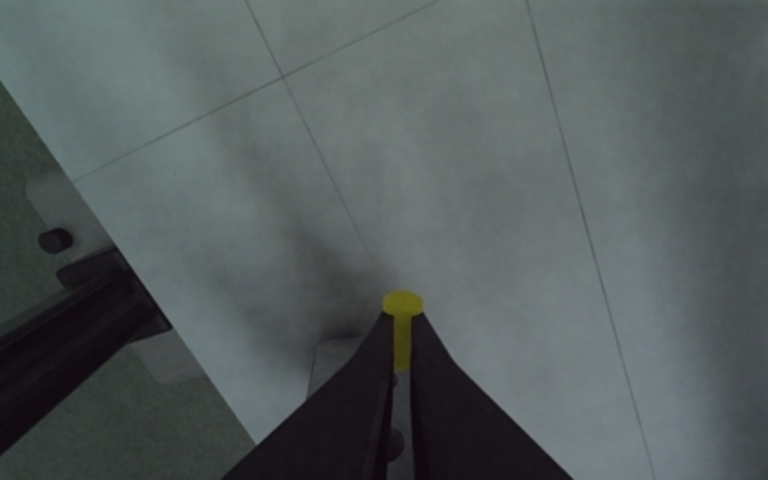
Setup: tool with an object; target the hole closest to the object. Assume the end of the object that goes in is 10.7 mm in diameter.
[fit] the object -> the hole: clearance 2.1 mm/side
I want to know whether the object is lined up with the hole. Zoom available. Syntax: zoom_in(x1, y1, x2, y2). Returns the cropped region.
zoom_in(280, 200, 560, 480)
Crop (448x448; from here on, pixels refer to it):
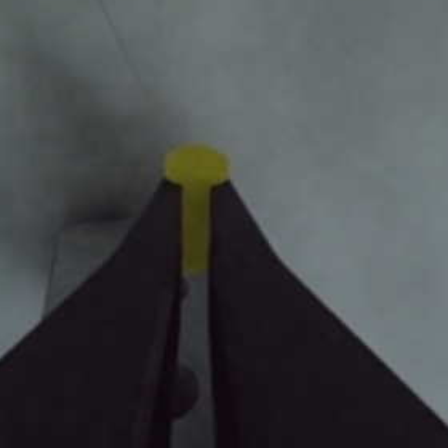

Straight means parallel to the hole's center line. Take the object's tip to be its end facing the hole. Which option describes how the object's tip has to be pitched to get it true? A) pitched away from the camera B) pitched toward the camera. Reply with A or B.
B

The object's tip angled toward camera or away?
away

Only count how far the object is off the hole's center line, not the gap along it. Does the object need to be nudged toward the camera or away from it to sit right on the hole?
Toward it

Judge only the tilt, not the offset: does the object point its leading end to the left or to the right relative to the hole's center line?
Left

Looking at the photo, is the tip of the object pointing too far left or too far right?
It's pointing too far left.

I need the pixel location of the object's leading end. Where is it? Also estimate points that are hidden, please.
[190, 267]

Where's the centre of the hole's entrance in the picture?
[164, 389]

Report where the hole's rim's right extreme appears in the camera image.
[200, 385]

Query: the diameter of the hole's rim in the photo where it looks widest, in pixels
71 px

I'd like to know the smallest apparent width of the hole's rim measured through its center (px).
60 px

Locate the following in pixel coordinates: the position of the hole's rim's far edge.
[162, 361]

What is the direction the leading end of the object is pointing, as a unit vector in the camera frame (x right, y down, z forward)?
[-0.04, 0.92, 0.39]

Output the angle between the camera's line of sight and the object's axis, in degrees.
49°

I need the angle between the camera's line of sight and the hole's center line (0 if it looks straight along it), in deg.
42°

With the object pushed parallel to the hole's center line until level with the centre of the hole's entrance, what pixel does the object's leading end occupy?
[199, 382]

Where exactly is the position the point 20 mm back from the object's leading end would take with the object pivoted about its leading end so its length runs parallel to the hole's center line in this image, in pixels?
[183, 177]
